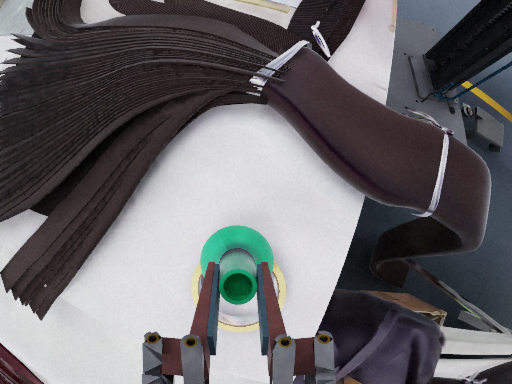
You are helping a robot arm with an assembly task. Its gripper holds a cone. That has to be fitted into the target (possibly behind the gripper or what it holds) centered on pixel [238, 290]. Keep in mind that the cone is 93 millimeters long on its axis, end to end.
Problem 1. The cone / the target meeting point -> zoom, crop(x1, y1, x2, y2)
crop(110, 124, 370, 384)
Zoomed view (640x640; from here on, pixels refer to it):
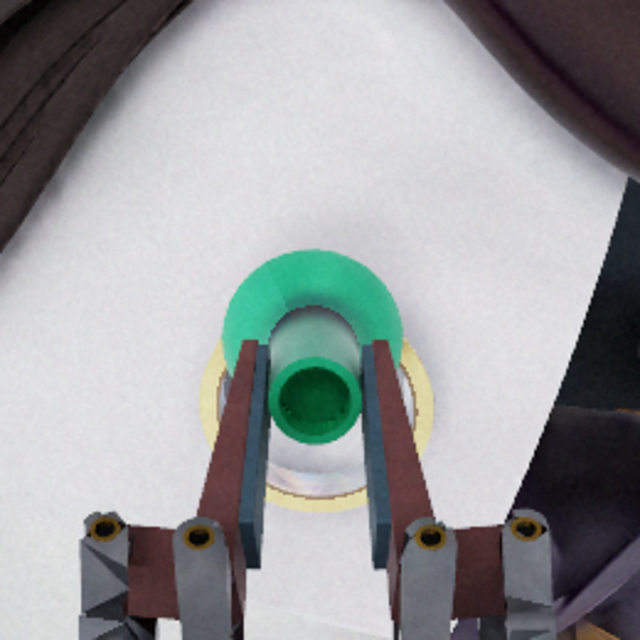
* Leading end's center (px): (312, 338)
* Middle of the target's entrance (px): (315, 410)
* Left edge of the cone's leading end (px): (222, 338)
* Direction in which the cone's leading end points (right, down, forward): [-0.08, 0.07, 0.99]
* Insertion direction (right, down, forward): [-0.02, 0.08, 1.00]

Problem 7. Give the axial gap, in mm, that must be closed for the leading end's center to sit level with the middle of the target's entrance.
Unclear from this far: about 0 to 25 mm. A closer look would settle it.
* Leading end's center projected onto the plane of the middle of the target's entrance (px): (314, 334)

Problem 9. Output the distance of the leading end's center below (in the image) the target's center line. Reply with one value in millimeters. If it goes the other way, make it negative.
-32.2

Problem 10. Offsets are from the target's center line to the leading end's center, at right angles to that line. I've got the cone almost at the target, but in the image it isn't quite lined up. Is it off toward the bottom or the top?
top

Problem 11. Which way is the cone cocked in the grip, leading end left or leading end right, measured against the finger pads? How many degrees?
Left, 1 degree

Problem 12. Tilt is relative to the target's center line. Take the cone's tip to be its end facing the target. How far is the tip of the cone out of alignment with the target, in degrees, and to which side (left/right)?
4 degrees, left
